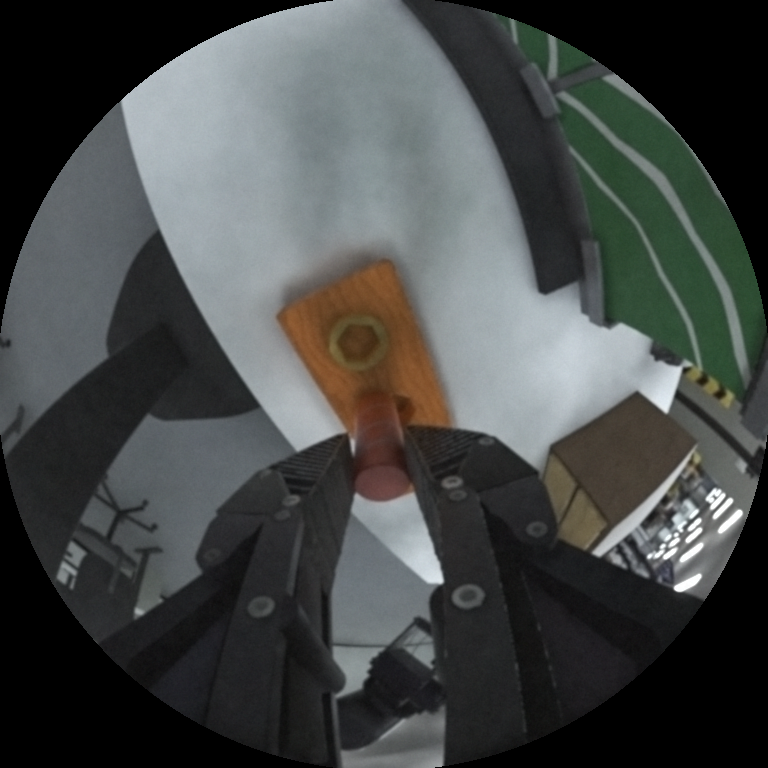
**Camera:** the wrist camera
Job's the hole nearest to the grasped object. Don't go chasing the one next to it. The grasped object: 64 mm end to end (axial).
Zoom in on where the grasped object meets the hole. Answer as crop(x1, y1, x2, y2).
crop(280, 360, 460, 540)
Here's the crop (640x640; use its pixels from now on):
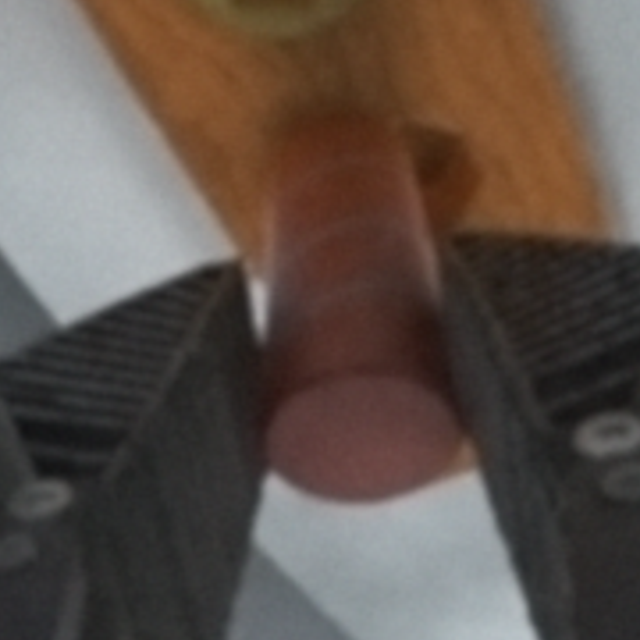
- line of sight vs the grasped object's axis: 30°
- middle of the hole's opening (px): (405, 186)
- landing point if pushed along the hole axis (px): (338, 163)
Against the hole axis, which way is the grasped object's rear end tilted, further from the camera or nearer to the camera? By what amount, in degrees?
6° nearer
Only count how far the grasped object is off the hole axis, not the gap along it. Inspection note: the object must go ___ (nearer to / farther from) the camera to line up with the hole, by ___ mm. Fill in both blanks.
Farther from, 9.0 mm
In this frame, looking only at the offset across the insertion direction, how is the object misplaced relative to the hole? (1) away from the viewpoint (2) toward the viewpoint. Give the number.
2
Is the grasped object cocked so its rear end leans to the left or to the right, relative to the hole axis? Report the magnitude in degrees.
4° left
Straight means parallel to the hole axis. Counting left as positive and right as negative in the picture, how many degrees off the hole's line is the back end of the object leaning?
4°
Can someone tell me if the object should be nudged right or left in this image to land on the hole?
It should be nudged right.
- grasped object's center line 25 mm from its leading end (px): (346, 253)
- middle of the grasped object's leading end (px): (340, 169)
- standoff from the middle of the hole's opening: 2.0 mm
